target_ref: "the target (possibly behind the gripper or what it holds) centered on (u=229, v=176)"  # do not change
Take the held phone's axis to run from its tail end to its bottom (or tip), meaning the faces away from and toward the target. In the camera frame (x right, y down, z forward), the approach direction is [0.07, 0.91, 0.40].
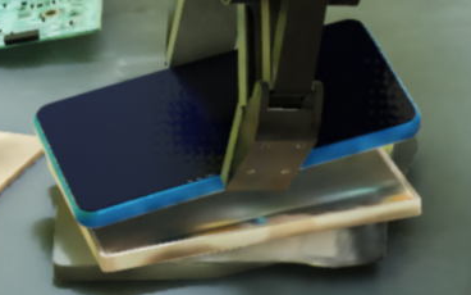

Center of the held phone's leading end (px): (226, 128)
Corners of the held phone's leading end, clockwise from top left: (31, 121), (364, 29), (426, 136), (78, 235)
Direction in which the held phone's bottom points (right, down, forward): [0.12, 0.79, 0.60]
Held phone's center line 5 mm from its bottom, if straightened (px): (225, 117)
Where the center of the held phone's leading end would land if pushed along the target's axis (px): (230, 178)

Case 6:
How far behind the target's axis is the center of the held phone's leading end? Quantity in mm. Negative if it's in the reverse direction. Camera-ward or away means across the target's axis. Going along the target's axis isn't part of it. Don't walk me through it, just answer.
-1.4

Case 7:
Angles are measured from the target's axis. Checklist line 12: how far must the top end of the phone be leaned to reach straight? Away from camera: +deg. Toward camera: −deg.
13°

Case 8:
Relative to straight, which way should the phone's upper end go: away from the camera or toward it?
Its upper end should go away from the camera.

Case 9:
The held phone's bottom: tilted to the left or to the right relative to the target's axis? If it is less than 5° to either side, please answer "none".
none

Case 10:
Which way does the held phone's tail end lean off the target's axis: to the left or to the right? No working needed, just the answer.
Left

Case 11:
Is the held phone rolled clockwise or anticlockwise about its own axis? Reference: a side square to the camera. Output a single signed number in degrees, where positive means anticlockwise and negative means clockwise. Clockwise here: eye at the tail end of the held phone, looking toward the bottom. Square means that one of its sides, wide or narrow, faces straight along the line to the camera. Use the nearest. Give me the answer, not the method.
11

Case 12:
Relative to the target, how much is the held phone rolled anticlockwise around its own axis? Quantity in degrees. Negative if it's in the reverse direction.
0
